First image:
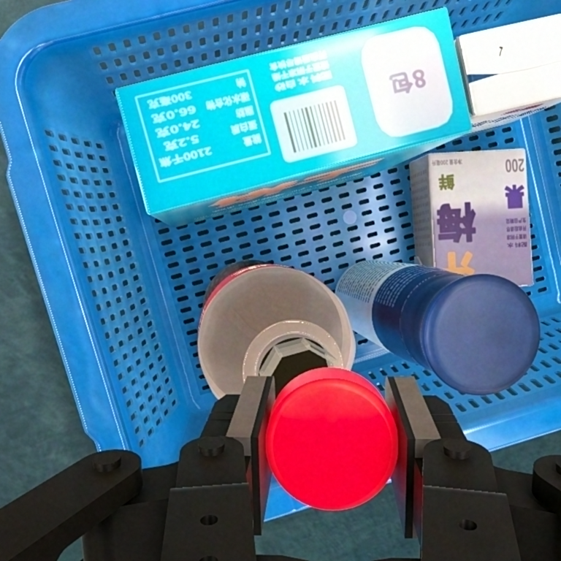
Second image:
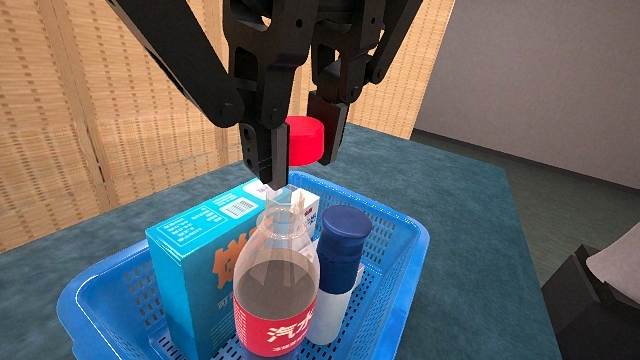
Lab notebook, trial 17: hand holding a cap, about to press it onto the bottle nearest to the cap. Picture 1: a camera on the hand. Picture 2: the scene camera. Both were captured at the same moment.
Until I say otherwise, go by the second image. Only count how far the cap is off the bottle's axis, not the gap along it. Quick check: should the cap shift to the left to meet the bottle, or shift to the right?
It should shift to the left.
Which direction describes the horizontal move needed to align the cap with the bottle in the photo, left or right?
Left
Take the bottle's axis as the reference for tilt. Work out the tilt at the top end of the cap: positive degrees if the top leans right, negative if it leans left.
-8°
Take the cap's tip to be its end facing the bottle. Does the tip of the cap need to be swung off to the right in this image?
No.
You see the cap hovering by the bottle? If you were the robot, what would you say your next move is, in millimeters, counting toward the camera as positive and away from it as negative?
-1.5 mm
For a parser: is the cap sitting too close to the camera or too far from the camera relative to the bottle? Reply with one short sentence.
It is too close to the camera.
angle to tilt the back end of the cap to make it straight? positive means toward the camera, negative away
-5°
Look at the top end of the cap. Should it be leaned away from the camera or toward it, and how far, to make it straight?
Away from the camera, 5 degrees
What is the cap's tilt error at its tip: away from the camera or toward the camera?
The tip is off by 5° away from the camera.
